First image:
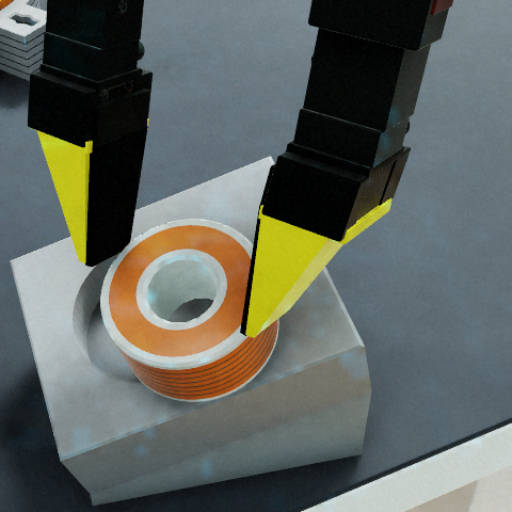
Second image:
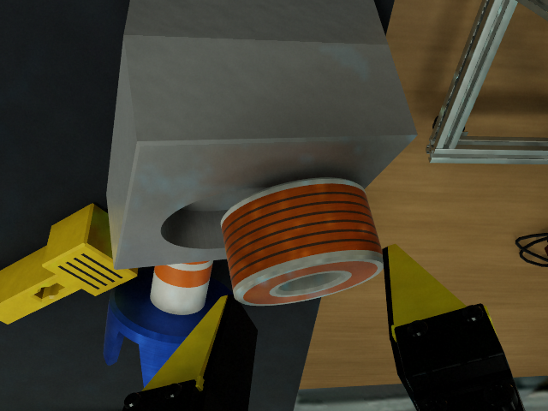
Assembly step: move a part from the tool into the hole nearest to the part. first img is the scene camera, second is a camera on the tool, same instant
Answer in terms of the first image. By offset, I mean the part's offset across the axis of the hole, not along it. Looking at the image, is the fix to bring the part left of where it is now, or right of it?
The fix is to bring it left.

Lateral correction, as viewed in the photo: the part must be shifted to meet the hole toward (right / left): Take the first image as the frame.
Left

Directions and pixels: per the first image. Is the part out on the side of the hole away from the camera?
No

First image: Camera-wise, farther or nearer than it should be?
Nearer

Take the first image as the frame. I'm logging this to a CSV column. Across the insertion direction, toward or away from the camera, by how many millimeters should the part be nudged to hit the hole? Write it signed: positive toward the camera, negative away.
-14.7
